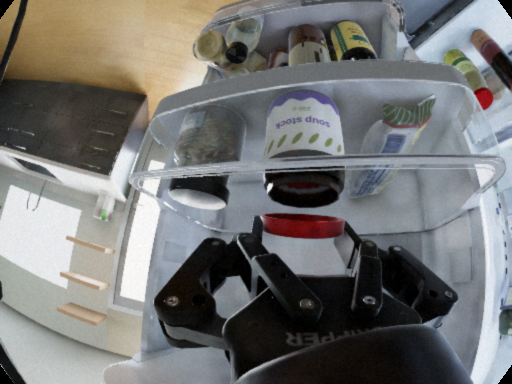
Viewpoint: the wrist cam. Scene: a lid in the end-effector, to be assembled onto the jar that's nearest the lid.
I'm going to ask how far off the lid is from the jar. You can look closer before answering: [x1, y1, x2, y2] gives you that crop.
[250, 150, 370, 270]
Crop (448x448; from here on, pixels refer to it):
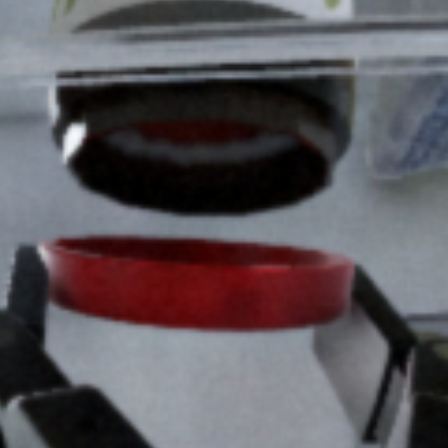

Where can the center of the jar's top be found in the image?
(200, 176)

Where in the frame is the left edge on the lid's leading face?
(42, 239)

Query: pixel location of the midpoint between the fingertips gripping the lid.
(183, 287)

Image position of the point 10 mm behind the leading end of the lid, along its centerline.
(193, 298)

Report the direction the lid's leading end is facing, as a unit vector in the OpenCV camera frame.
[0.05, -1.00, 0.02]

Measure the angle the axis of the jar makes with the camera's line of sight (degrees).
69.3°

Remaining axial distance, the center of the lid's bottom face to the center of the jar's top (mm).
15.8 mm

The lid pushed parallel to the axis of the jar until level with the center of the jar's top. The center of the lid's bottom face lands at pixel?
(200, 177)

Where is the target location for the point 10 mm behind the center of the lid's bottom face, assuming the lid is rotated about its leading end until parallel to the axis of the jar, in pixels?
(194, 297)

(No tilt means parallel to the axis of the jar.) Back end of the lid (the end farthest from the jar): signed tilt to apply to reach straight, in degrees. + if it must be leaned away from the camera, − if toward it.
-20.3°

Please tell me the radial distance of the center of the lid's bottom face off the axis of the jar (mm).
0.6 mm
